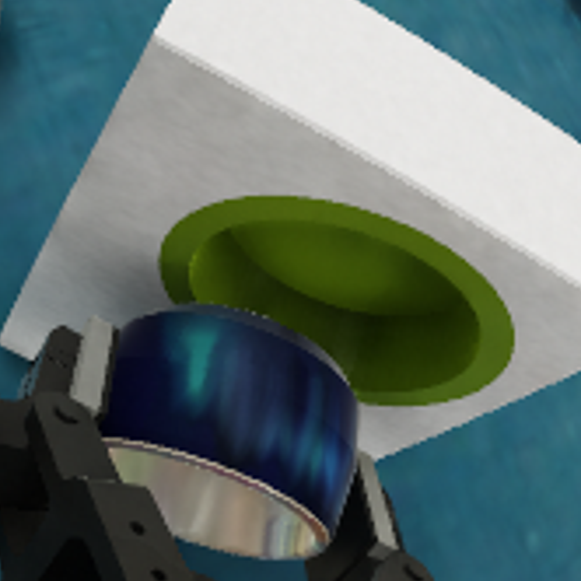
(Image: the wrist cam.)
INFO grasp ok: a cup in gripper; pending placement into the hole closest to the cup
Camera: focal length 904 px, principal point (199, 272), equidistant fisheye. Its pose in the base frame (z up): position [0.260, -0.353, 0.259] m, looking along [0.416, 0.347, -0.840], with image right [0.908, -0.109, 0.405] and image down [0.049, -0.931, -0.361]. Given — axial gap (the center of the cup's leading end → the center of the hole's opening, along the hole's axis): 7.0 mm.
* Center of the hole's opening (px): (332, 316)
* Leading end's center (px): (243, 361)
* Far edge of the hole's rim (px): (306, 378)
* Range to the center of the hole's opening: 19.4 cm
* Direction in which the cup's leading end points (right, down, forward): [0.32, -0.81, 0.50]
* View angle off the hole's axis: 60°
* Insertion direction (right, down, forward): [0.33, -0.80, 0.50]
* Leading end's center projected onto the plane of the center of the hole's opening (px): (252, 336)
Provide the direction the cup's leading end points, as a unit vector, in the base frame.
[0.46, 0.89, 0.00]
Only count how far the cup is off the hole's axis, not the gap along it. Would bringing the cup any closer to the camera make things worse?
No
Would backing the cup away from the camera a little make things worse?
Yes
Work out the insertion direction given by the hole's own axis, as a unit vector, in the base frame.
[0.46, 0.89, 0.00]
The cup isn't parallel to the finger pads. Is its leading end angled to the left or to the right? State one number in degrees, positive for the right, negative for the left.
0
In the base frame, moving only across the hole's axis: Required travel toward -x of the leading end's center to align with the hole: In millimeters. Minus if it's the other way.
-6.2
